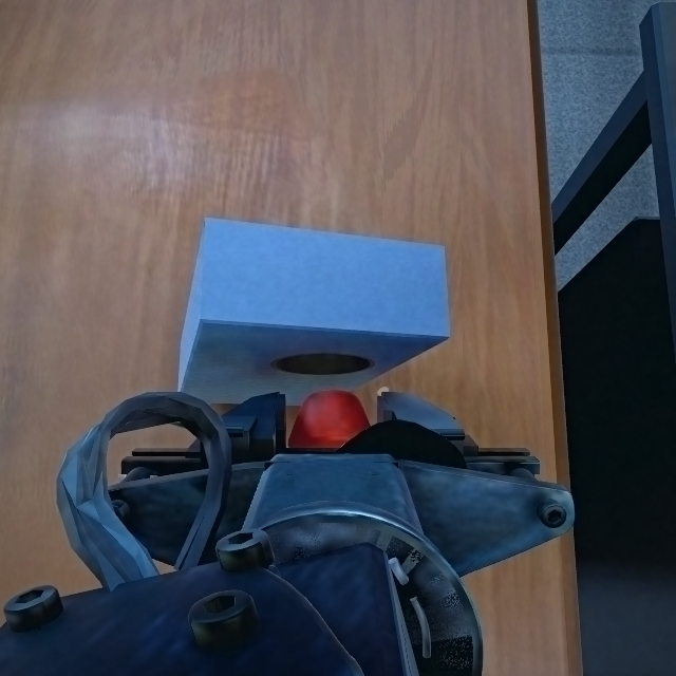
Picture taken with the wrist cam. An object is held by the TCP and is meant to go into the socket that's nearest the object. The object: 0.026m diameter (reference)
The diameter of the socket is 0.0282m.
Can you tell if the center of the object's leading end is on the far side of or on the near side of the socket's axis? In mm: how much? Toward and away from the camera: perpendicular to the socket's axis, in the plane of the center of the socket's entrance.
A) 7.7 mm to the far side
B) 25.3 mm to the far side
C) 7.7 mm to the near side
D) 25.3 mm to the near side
A
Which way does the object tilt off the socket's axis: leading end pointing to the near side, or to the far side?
Far side
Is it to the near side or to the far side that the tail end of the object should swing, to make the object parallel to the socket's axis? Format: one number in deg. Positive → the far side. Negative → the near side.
5
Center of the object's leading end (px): [331, 392]
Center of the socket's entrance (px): [322, 365]
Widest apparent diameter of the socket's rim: 96 px
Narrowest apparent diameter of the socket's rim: 21 px
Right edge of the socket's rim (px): [370, 364]
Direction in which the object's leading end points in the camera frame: [-0.01, -0.94, 0.34]
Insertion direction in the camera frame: [-0.01, -0.97, 0.26]
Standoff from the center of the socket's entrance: 6.9 mm
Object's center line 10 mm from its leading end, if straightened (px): [332, 425]
